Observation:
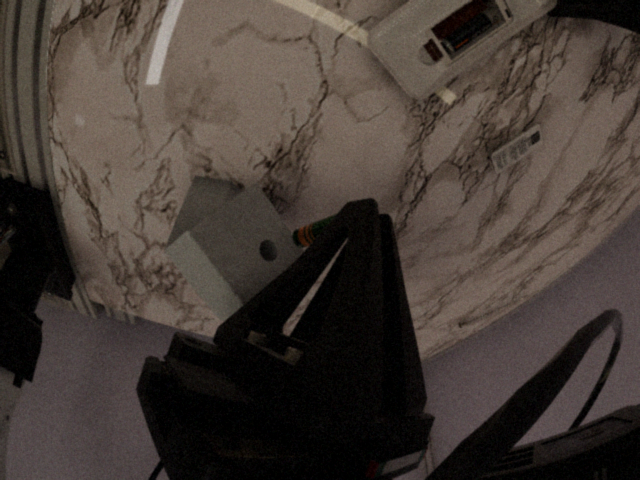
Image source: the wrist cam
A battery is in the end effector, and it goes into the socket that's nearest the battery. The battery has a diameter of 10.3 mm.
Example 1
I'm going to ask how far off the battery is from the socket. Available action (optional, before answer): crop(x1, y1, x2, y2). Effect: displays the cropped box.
crop(260, 190, 360, 290)
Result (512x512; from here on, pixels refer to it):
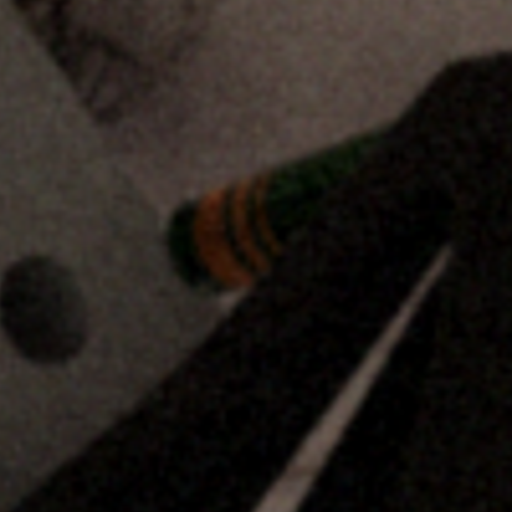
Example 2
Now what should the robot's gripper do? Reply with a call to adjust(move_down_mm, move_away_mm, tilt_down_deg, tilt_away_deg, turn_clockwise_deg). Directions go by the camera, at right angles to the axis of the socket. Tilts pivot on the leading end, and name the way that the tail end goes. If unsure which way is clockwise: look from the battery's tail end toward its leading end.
adjust(0.3, -6.7, -1, -1, 0)
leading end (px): [196, 250]
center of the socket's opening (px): [44, 311]
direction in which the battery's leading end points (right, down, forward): [-0.72, 0.23, 0.65]
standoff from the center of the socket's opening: 18.0 mm
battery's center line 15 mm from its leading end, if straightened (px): [303, 210]
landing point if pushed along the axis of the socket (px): [88, 291]
